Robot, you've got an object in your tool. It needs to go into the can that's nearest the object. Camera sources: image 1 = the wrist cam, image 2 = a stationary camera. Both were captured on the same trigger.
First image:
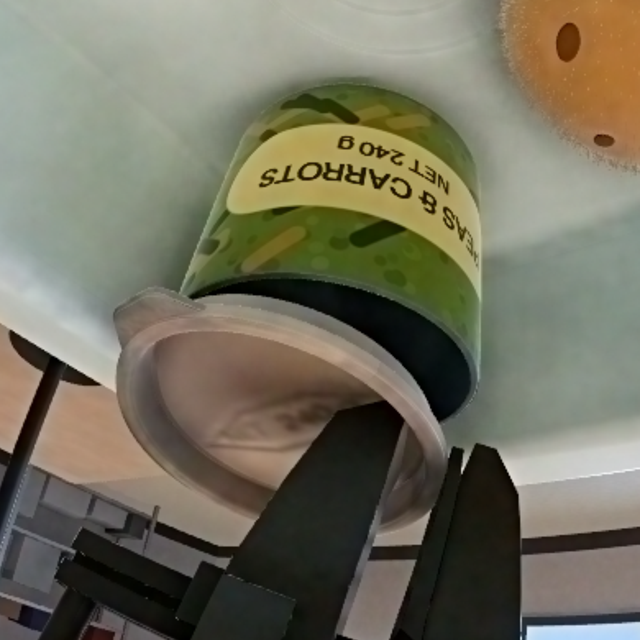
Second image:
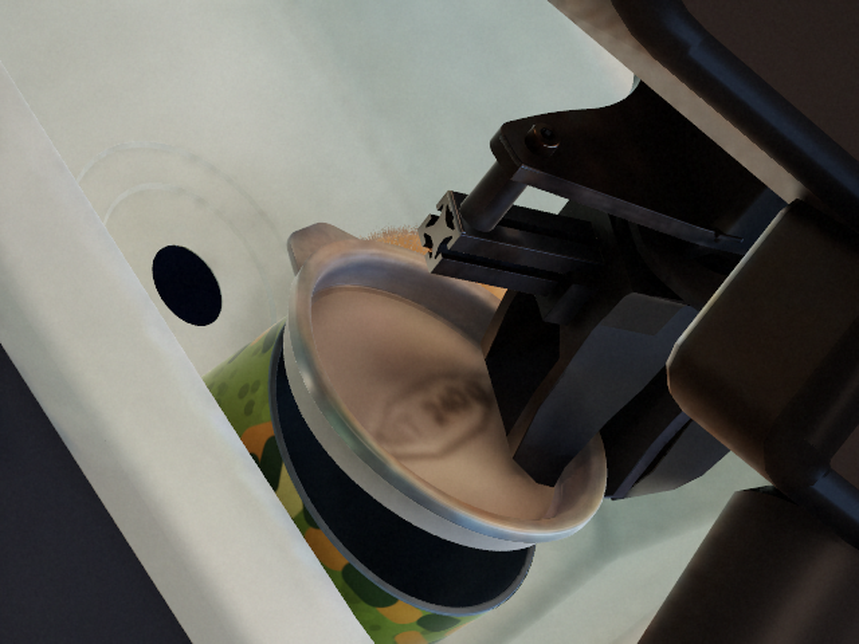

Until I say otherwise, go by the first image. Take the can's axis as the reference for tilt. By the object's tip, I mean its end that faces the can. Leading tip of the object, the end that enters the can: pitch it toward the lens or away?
Toward the lens
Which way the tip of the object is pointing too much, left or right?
It points too much to the right.
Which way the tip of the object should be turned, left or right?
It should be turned to the left.
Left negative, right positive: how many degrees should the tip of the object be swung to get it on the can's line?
-7°
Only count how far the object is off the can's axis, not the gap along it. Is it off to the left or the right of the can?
left
